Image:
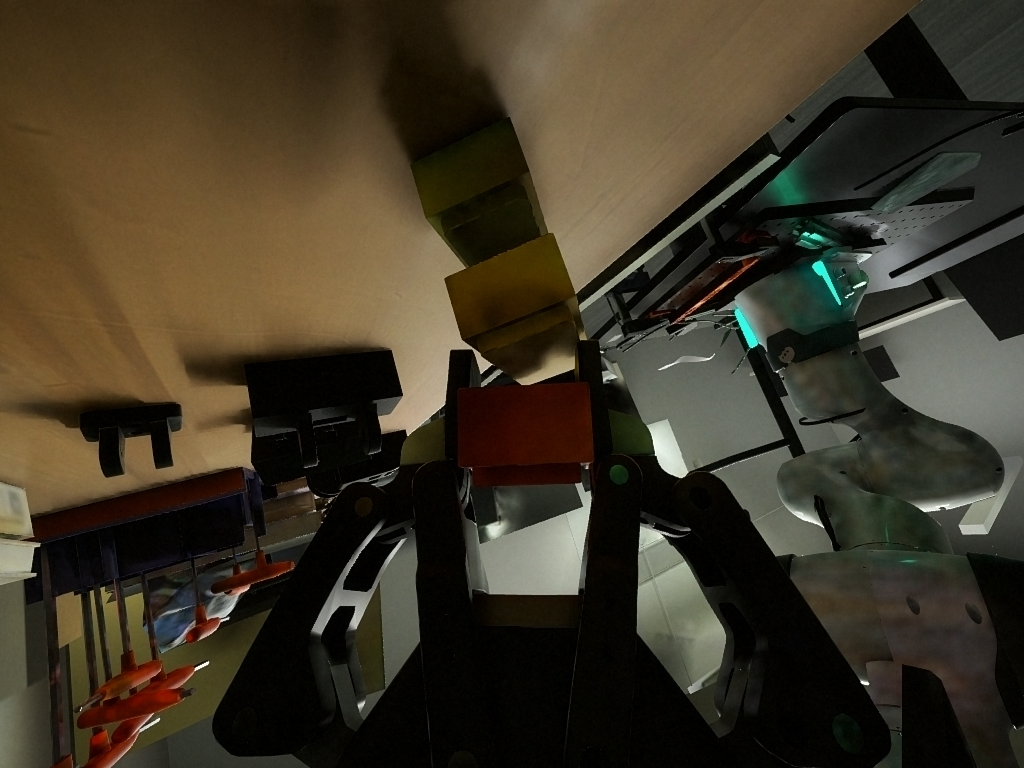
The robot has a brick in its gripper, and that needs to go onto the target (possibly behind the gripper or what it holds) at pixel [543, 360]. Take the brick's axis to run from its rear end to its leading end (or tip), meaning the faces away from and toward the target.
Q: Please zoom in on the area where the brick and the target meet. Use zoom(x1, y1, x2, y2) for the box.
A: zoom(340, 170, 690, 520)
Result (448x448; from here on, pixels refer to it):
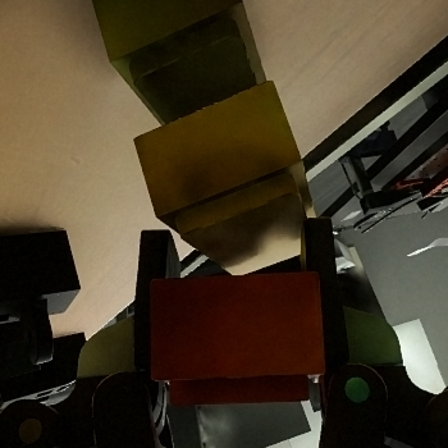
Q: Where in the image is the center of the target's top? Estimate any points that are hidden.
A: [260, 244]
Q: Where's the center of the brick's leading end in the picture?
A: [238, 302]
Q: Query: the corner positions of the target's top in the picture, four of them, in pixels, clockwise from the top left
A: [175, 237], [300, 189], [317, 248], [234, 278]
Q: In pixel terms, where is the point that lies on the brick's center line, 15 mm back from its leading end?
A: [241, 364]
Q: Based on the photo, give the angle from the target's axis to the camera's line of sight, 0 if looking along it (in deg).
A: 76
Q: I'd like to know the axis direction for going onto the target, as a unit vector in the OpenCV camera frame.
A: [-0.30, -0.93, 0.22]
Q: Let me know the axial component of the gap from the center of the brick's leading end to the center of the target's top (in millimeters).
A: 13
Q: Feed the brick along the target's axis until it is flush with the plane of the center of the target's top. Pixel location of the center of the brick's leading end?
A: [222, 253]
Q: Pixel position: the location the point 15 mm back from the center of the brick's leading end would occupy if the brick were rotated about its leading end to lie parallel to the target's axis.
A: [257, 361]
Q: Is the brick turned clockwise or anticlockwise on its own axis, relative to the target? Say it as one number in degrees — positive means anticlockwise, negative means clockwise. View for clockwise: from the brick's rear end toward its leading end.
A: -11
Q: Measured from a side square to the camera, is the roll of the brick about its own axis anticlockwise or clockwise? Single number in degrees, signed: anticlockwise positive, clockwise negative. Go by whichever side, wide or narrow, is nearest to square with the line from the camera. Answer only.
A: +1
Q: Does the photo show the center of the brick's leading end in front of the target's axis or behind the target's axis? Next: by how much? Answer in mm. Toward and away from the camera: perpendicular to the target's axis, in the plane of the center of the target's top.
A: 3 mm in front
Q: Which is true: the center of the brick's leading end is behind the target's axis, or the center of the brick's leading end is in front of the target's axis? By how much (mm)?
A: 3 mm in front
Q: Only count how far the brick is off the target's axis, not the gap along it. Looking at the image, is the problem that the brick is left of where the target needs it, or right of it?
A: It's left of it.
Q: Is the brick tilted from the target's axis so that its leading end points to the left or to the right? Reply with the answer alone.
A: right
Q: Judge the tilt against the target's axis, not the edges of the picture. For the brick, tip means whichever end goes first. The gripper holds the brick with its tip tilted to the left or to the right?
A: The tip is tilted to the right.
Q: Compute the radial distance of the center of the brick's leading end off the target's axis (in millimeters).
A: 10
